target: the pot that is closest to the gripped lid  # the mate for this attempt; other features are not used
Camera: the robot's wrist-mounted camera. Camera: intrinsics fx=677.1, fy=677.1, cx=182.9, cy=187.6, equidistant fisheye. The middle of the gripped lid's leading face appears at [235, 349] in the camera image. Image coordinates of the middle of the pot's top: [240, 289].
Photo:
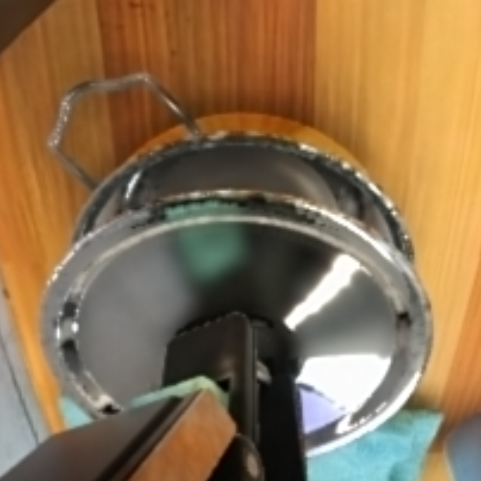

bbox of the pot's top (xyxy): [68, 137, 415, 400]
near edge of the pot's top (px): [249, 133]
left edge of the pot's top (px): [68, 276]
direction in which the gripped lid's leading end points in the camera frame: [0.09, -0.55, 0.83]
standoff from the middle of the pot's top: 26 mm
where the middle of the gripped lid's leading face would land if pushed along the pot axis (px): [239, 282]
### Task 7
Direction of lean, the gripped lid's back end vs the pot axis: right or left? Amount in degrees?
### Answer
right, 1.2°
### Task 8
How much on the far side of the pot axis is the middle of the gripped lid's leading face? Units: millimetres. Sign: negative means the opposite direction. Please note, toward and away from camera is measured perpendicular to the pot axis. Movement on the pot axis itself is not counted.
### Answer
-3
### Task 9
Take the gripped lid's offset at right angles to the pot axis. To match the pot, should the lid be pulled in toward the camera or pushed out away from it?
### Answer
Pushed out
